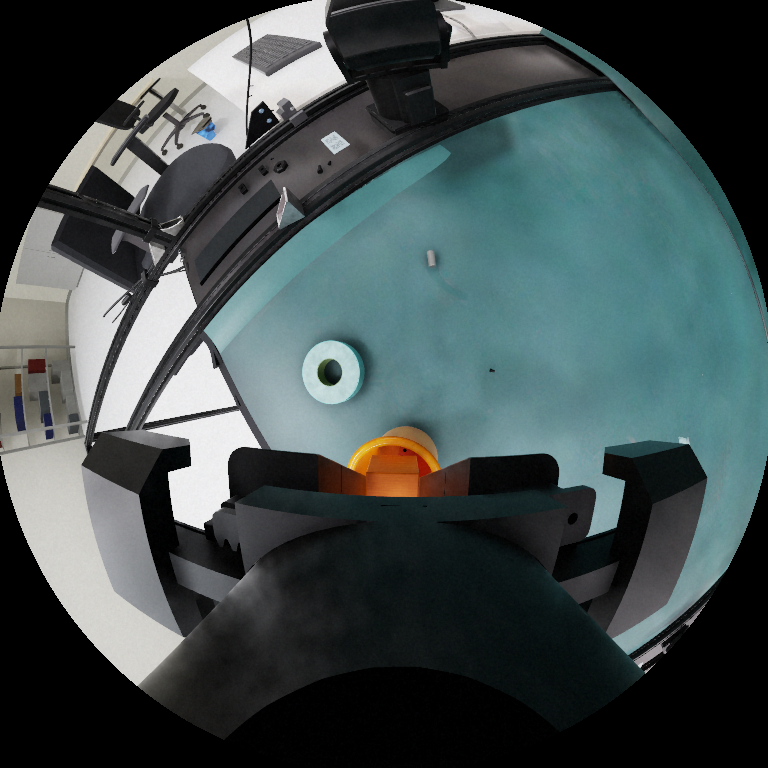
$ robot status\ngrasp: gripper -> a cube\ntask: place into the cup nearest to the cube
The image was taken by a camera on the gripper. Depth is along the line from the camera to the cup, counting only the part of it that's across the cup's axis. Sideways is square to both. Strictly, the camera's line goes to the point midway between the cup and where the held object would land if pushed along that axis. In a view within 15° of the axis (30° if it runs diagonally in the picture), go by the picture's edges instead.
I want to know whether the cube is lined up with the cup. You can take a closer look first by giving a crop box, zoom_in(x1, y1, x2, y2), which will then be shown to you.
zoom_in(320, 390, 480, 550)
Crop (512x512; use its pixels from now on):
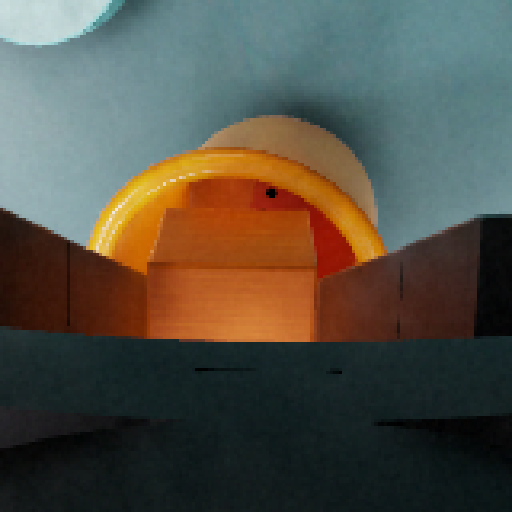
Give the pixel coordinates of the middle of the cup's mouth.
(232, 304)
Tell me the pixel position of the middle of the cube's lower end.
(235, 272)
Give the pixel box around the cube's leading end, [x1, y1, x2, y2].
[163, 206, 308, 334]
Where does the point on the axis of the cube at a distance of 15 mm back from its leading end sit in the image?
(233, 309)
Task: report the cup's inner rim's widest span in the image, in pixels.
271 px
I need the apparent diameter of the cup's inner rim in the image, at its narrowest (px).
238 px
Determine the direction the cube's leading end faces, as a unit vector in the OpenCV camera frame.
[0.06, -0.09, 0.99]
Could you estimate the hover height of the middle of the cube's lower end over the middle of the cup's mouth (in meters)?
0.002 m
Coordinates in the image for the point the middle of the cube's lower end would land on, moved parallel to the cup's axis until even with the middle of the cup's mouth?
(237, 267)
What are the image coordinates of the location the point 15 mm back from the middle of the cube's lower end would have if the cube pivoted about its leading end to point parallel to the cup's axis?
(217, 306)
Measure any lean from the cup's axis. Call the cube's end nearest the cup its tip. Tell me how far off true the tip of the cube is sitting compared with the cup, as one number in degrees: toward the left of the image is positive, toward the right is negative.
9.5°
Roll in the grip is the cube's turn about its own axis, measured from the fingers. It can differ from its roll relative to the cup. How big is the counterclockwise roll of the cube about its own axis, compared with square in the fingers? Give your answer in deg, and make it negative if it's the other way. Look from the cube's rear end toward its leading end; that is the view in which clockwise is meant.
0.6
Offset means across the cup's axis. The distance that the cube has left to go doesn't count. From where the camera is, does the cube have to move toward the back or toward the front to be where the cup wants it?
back
